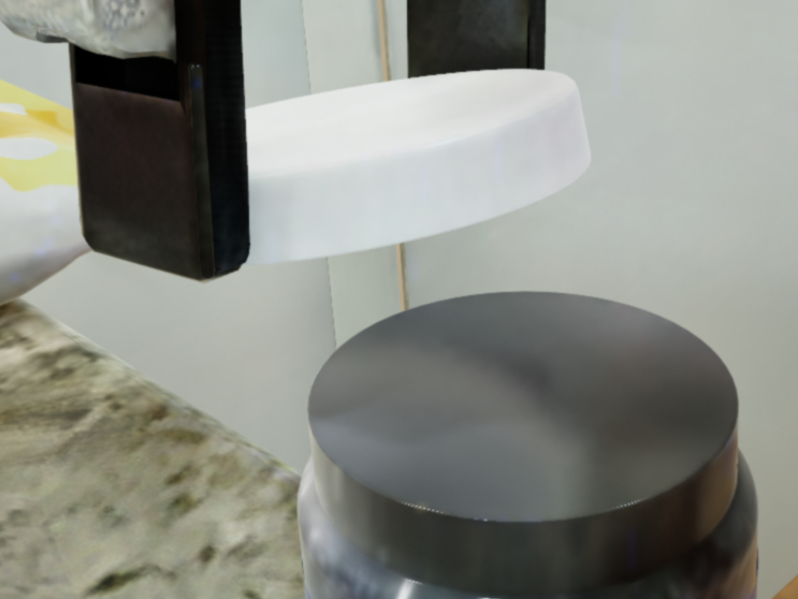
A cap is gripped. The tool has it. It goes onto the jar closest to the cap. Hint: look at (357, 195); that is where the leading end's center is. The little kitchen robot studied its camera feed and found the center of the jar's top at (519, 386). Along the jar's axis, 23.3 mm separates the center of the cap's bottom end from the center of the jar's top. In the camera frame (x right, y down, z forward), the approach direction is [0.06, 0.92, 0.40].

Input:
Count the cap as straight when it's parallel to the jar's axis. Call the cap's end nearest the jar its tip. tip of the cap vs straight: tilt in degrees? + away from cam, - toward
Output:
-11°
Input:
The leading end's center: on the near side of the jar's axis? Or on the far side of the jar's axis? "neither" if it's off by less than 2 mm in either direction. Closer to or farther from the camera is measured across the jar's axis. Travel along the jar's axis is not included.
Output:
Far side
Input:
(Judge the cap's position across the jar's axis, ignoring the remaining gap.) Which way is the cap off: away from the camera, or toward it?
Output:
away
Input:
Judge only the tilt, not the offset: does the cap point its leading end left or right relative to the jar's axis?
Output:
Right
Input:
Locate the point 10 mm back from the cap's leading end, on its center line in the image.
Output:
(344, 126)
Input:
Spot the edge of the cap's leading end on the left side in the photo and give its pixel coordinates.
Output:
(127, 235)
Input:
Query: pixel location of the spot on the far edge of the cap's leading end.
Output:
(370, 153)
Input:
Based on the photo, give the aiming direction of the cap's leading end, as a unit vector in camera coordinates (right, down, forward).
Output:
[0.17, 0.96, 0.21]
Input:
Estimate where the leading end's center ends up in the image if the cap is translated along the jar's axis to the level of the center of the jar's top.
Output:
(370, 340)
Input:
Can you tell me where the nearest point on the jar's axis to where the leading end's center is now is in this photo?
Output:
(514, 232)
